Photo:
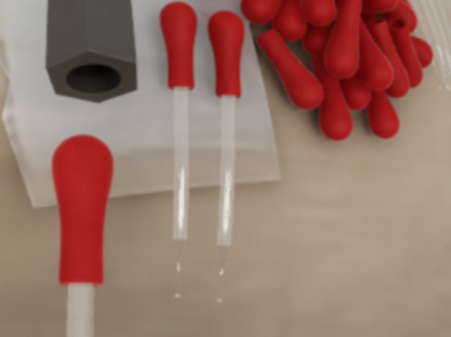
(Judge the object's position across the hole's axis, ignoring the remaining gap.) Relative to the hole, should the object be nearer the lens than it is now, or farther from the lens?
Farther
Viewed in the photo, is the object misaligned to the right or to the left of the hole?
Left
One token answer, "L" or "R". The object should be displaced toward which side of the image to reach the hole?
R
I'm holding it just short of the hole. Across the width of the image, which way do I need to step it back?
To the right.
